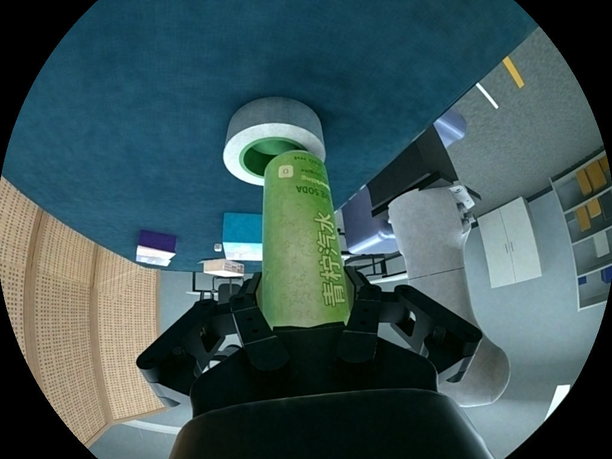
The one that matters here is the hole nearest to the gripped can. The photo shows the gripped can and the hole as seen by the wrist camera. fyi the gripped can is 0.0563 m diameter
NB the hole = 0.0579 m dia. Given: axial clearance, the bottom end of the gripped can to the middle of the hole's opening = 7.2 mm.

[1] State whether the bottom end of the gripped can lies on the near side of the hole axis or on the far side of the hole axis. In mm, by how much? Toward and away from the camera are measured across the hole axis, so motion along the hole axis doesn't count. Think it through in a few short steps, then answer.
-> Leading end at [295, 169], hole at [274, 160]
Gap along the axis ≈ 7.2 mm
Pushed straight in, it lands at [294, 163]
Its miss has a component of 3.0 px to the far side
Scale that way ≈ 0.63 px/mm
Offset = 3.0 / 0.63 = 4.8 mm
Answer: 4.8 mm to the far side

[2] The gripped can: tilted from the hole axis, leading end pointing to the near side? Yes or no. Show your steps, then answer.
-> If it were straight, the gripped can would be seen about 55° from end-on
It's seen about 45° from end-on
Its rear end leans 55 - 45 = 10° to the near side, so its leading end points to the far side
Answer: No

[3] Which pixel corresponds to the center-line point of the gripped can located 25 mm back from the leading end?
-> [296, 189]

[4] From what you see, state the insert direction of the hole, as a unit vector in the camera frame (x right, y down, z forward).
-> [-0.07, -0.95, 0.32]

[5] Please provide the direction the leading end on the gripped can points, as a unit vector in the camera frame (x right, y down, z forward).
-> [-0.08, -0.88, 0.48]

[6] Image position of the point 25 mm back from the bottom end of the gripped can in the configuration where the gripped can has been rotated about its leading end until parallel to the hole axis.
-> [296, 192]
